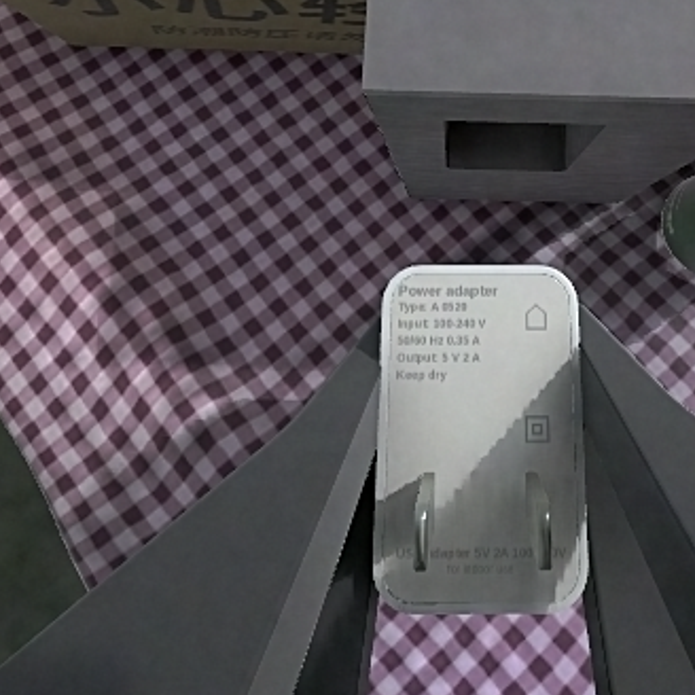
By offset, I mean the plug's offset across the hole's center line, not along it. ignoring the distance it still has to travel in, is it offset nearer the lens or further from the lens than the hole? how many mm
nearer the lens, 17.7 mm
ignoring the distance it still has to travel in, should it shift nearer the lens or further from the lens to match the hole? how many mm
further from the lens, 17.7 mm
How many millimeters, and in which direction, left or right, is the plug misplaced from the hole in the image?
6.3 mm, left
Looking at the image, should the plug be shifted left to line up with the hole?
No
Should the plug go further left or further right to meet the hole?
right
